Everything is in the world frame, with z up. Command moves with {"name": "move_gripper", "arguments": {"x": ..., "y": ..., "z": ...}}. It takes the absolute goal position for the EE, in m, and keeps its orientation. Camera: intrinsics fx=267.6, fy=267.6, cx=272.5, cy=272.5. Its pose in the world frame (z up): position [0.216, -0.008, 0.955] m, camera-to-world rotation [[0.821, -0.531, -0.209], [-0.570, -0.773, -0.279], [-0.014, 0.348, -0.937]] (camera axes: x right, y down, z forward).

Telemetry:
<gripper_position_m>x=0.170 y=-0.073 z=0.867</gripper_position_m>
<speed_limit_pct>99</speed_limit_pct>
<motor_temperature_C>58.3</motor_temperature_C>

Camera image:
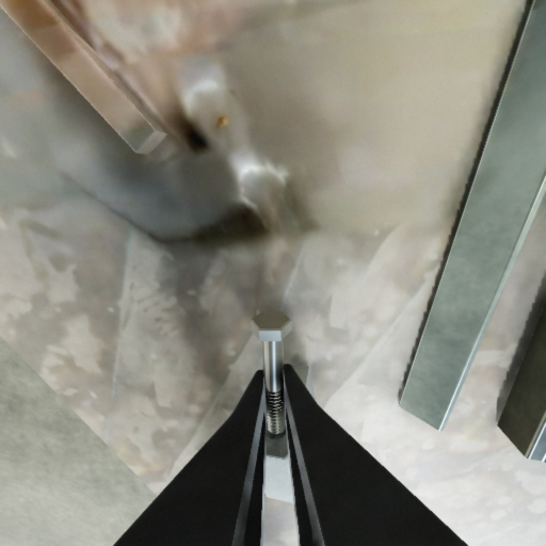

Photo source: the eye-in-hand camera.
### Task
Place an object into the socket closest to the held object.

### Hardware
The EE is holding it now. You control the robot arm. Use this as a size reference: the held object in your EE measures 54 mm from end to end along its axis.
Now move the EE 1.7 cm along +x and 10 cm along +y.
{"name": "move_gripper", "arguments": {"x": 0.187, "y": 0.027, "z": 0.867}}

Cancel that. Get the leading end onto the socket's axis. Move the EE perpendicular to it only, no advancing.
{"name": "move_gripper", "arguments": {"x": 0.170, "y": -0.073, "z": 0.865}}
